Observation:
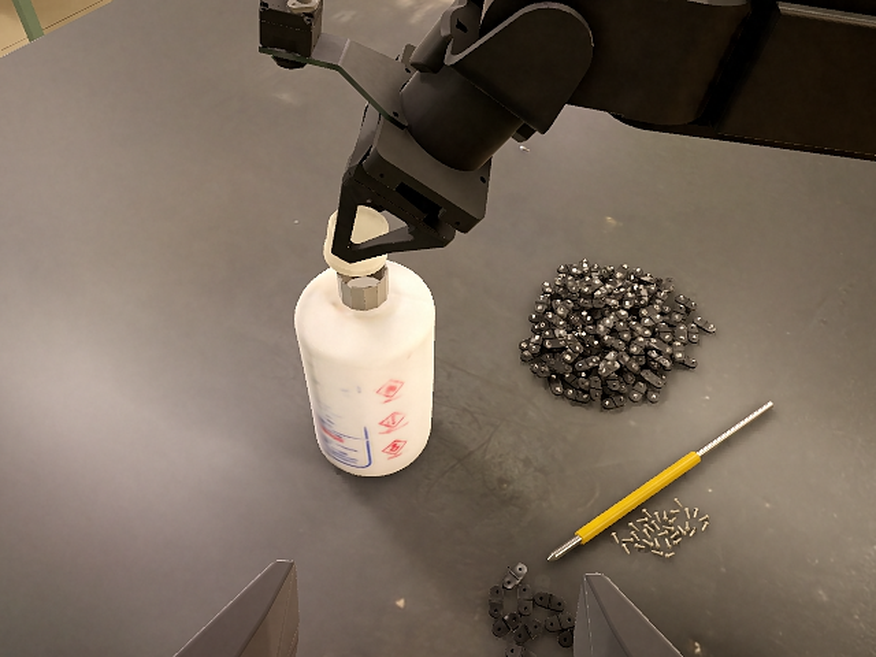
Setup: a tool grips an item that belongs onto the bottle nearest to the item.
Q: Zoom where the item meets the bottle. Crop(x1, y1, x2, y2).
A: crop(310, 220, 450, 360)
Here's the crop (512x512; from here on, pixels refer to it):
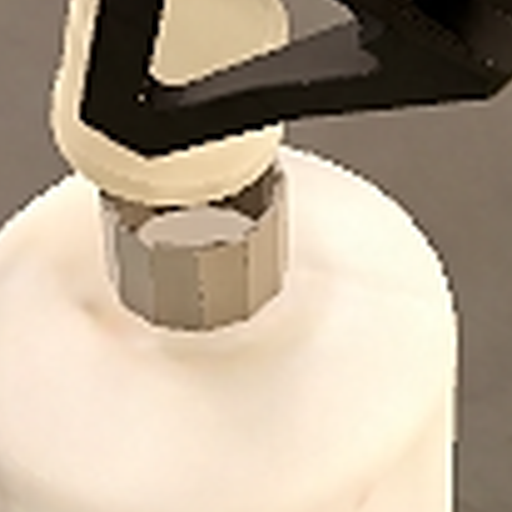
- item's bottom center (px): (167, 123)
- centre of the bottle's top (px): (192, 183)
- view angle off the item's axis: 44 deg
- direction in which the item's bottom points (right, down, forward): [-0.18, 0.62, 0.77]
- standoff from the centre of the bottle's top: 6 mm
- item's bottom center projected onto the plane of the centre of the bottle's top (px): (169, 150)
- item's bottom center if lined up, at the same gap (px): (191, 157)
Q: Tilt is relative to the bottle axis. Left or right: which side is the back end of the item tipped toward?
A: Right
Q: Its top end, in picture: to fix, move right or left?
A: left
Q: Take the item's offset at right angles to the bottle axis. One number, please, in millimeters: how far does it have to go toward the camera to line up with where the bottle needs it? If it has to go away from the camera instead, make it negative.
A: +8 mm
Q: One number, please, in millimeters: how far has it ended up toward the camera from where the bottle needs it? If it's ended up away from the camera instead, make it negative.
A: -8 mm
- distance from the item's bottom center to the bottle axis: 9 mm
